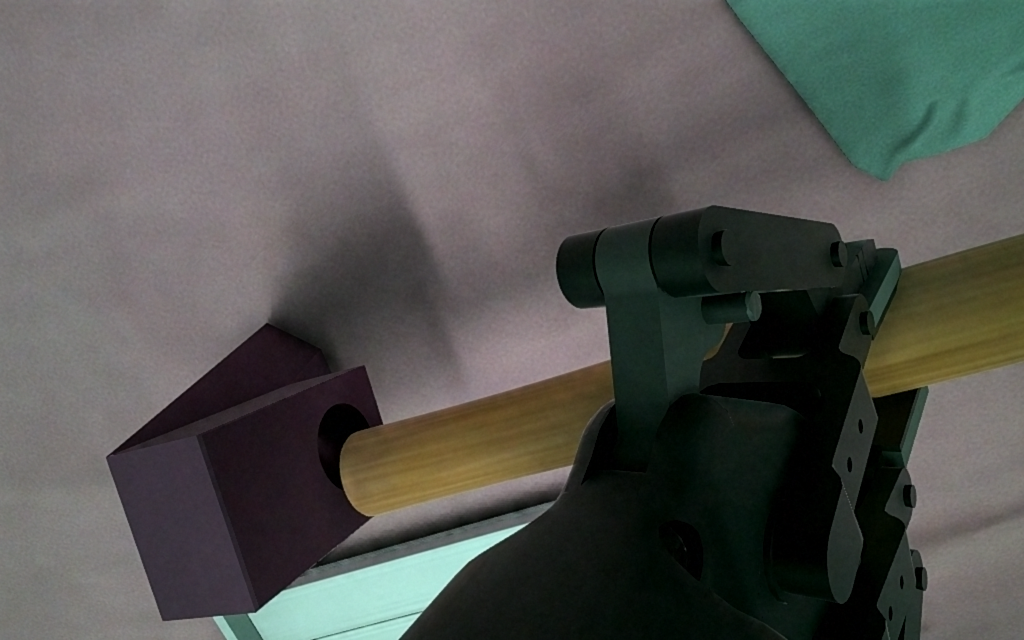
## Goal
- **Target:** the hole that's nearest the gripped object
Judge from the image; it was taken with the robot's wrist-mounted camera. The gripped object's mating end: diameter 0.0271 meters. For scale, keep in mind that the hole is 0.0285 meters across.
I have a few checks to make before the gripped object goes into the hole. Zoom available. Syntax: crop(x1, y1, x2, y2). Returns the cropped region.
crop(140, 180, 600, 640)
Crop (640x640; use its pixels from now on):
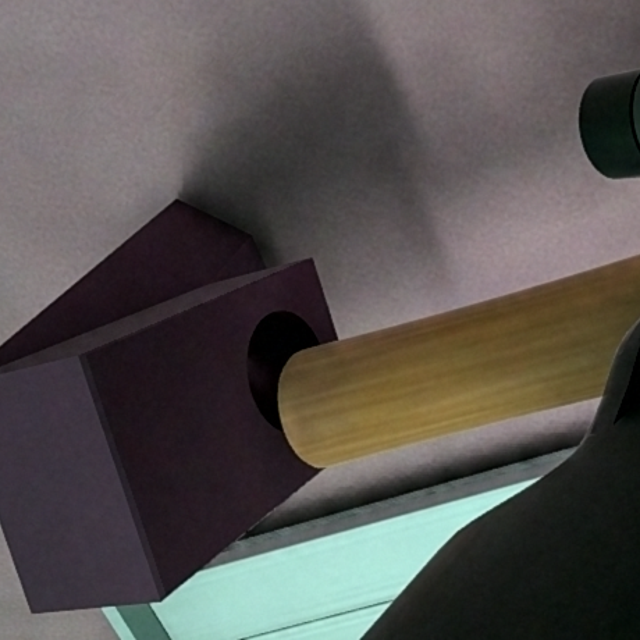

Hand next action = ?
Swing the gripped object's tail end 4 deg down in the image and 6 deg towards the camera, pivoting on its leading end. Shift the gripped object 9.6 mm up in the image. Then slide it straight in.

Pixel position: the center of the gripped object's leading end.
(309, 409)

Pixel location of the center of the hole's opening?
(288, 370)

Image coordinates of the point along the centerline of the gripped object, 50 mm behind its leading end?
(507, 356)

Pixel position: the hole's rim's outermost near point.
(247, 377)

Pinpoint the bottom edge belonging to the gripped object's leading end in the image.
(321, 468)

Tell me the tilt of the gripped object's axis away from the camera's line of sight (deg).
58 deg

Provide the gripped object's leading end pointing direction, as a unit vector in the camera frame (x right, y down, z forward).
[-0.91, 0.29, 0.28]

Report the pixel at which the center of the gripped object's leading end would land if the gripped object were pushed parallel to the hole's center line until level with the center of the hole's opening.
(294, 412)

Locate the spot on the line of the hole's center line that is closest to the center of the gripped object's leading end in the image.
(303, 367)
